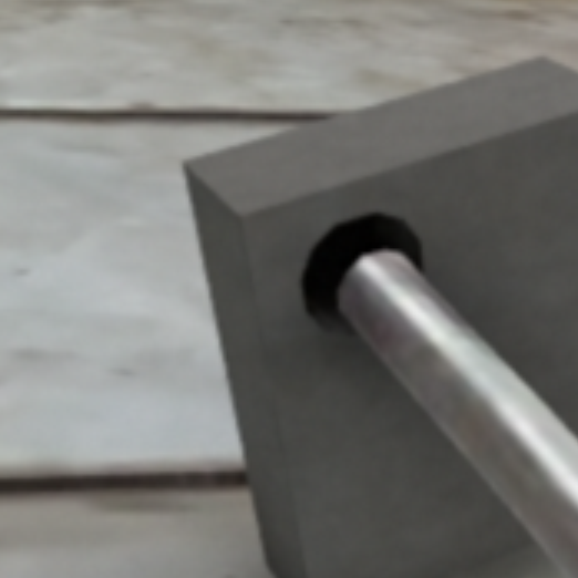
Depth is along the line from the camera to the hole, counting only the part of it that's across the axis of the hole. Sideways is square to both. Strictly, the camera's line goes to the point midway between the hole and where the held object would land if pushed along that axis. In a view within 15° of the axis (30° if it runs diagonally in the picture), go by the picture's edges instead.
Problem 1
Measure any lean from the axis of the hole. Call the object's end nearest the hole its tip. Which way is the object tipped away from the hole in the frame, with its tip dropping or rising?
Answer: rising

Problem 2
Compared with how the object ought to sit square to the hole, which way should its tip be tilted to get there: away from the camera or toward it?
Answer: Away from the camera

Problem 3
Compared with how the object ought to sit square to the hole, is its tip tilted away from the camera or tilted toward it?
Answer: Toward it

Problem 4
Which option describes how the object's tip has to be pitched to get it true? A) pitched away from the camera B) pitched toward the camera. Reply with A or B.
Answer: A

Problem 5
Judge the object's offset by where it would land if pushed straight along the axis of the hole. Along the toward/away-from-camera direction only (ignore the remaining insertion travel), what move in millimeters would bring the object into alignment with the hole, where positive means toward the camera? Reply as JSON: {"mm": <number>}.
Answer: {"mm": 1.0}

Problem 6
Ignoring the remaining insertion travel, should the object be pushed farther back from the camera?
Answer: No.
